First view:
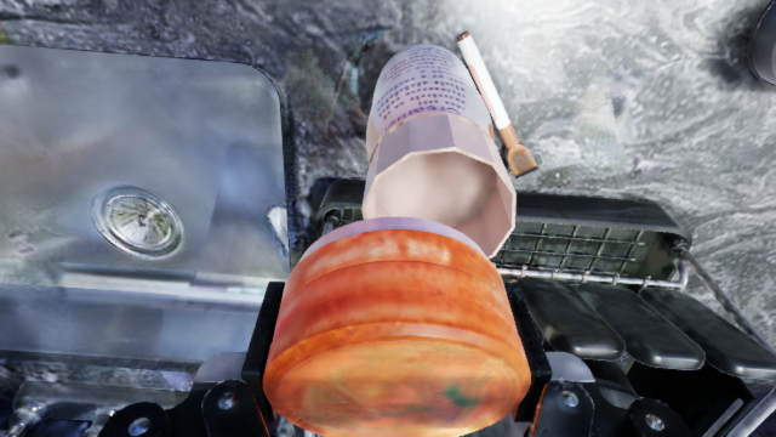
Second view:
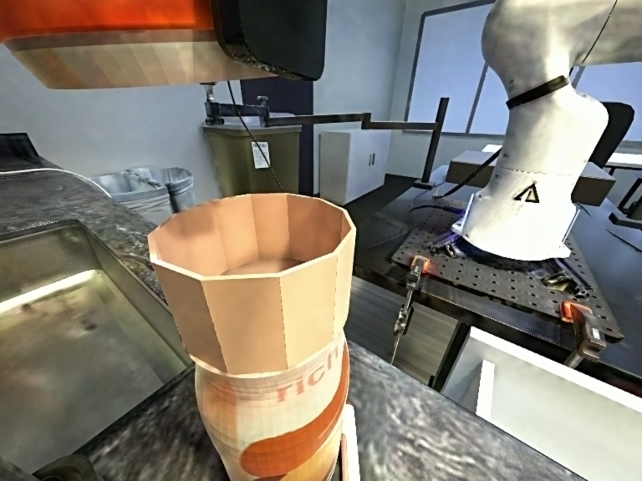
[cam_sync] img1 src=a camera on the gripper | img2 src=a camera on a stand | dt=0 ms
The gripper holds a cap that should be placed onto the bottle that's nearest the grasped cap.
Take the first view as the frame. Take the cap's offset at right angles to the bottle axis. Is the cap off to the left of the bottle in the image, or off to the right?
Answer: It's off to the left.

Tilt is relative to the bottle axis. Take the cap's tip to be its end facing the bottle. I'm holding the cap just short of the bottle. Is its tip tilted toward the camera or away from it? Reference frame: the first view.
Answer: Toward the camera.

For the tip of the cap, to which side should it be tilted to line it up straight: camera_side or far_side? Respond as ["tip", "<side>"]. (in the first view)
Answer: ["tip", "far_side"]

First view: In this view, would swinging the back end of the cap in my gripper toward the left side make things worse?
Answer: No
